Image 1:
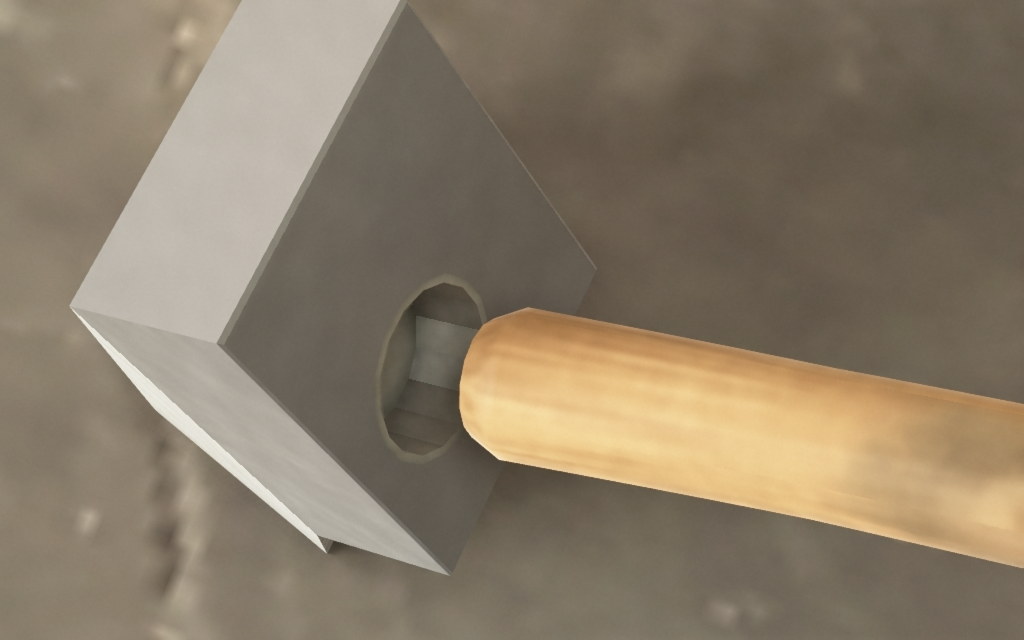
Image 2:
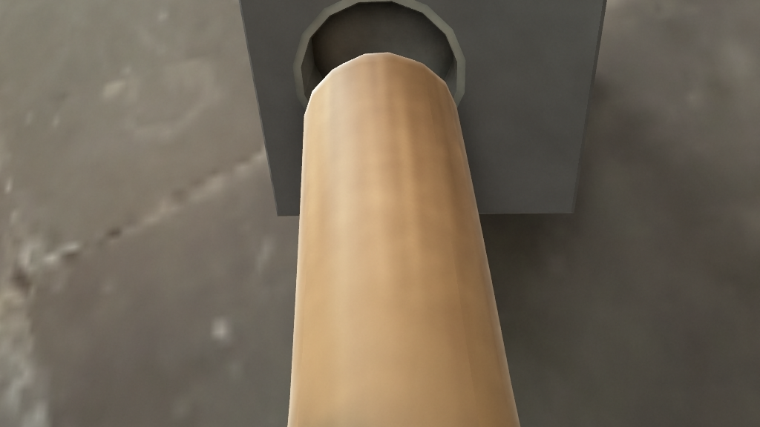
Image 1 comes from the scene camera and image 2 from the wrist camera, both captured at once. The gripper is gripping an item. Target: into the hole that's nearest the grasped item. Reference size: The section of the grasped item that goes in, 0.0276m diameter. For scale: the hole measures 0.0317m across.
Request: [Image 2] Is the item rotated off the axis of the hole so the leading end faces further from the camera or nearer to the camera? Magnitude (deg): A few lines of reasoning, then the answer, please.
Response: Leading end at (378,104)
50 mm back along its center line: (403,303)
If it were straight, that would be at (358,282)
The difference has a component of 17.6 px further from the camera
At about 5.55 px/mm, that's 17.6 / 5.55 = 3.2 mm
Its tail end leans asin(3.2 / 50) = 4° that way, so its leading end points nearer to the camera
Answer: 4 degrees nearer
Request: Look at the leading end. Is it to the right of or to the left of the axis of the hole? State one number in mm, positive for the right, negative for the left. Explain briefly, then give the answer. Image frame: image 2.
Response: Leading end at (378,104), hole at (379,78)
Gap along the axis ≈ 11.6 mm
Pushed straight in, it lands at (381,78)
Its miss has a component of 2.6 px to the right
Scale that way ≈ 4.89 px/mm
Offset = 2.6 / 4.89 = 0.5 mm
Answer: 0.5
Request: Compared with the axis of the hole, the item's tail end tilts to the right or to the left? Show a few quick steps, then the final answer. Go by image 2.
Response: Leading end at (378,104)
50 mm back along its center line: (403,303)
If it were straight, that would be at (358,282)
The difference has a component of 47.6 px to the right
At about 7.6 px/mm, that's 47.6 / 7.6 = 6.3 mm
Its tail end leans asin(6.3 / 50) = 7° that way, so its leading end points to the left
Answer: Right
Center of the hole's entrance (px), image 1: (433,369)
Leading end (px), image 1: (486,379)
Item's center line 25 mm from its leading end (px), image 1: (613,399)
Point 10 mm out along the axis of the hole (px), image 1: (478,380)
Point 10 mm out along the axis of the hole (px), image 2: (376,100)
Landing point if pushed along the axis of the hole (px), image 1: (434,366)
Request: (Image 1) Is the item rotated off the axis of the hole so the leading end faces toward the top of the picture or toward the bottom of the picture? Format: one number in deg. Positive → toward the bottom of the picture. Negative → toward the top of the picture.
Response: 4
